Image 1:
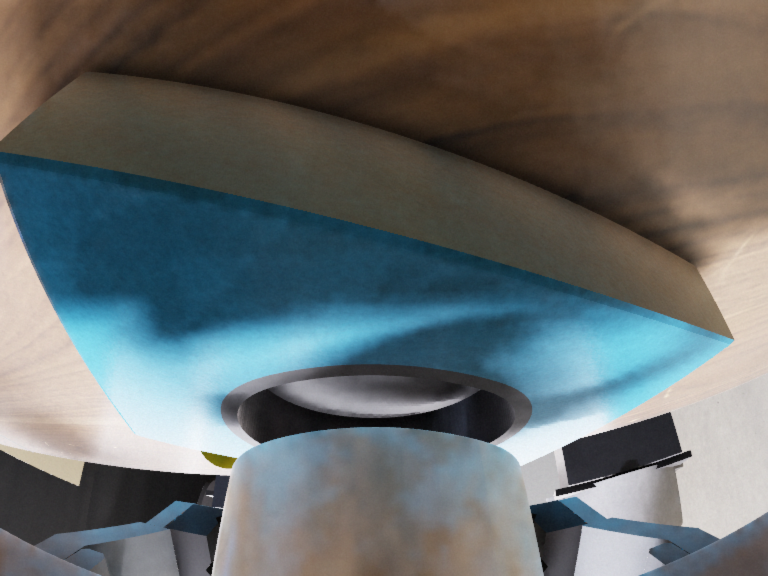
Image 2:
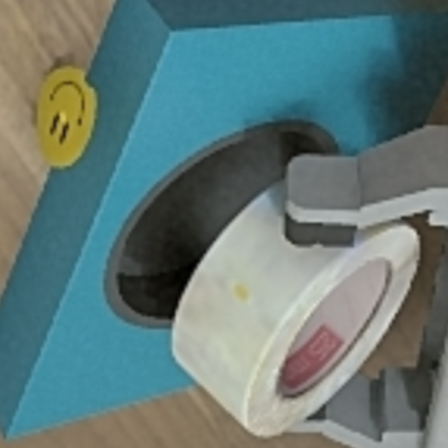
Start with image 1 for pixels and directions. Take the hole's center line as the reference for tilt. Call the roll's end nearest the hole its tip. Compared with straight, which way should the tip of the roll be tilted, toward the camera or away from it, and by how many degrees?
Toward the camera, 13°
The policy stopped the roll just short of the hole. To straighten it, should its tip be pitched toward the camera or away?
Its tip should be pitched toward the camera.
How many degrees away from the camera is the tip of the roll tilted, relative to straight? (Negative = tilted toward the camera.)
13°
